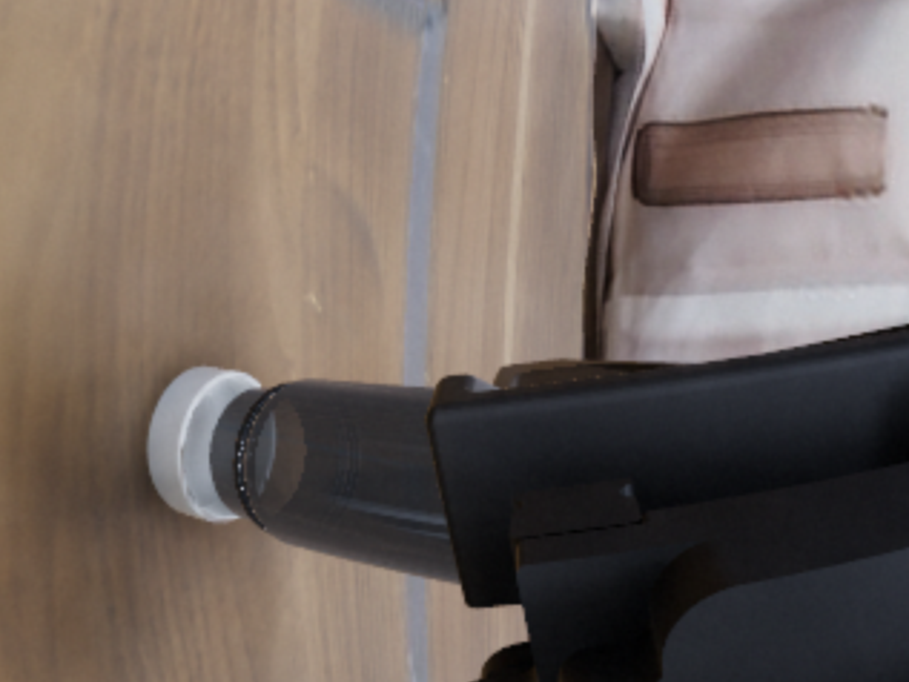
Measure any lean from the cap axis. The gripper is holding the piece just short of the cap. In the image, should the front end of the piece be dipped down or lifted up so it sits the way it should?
up
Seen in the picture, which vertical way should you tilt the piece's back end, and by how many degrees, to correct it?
Down, 2°
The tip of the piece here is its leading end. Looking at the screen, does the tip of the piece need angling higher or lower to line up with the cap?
Higher
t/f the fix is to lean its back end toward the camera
false
